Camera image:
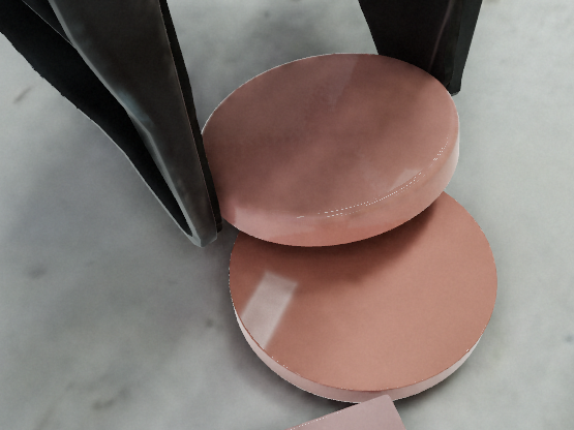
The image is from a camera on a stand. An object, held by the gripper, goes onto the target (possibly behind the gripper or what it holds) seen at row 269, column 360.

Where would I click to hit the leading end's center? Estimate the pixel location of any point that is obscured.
[327, 155]
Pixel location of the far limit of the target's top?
[367, 164]
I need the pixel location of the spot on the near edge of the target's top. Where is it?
[352, 391]
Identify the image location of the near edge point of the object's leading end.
[314, 247]
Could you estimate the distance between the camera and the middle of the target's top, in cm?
18.3 cm
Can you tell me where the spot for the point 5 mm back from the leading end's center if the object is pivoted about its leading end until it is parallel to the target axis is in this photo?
[328, 140]
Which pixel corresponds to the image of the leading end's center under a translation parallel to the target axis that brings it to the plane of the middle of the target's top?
[326, 173]
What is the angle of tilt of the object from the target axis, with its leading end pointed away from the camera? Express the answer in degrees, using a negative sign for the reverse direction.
-10
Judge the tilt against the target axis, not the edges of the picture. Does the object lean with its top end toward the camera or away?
away
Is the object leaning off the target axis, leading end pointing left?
no
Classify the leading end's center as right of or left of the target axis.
left
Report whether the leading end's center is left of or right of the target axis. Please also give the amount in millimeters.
9 mm left
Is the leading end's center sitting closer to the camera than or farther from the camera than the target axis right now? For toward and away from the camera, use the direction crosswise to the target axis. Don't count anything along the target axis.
farther
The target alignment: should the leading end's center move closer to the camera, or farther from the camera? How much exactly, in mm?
25 mm closer
